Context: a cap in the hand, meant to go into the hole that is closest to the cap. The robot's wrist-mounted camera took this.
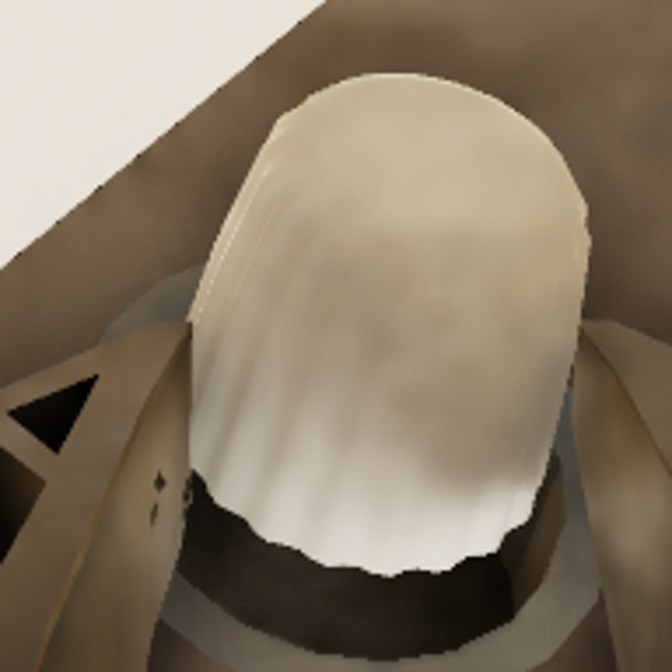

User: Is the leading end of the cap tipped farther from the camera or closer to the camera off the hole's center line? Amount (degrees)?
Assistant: 6° closer

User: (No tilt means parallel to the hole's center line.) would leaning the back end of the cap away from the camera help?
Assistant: no
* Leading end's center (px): (355, 423)
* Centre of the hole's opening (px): (344, 461)
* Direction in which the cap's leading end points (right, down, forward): [-0.19, 0.84, 0.51]
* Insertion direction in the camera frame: [-0.18, 0.78, 0.60]
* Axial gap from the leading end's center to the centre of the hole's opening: 3.1 mm
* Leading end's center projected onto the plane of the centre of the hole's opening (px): (339, 470)
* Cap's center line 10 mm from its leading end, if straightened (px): (411, 258)
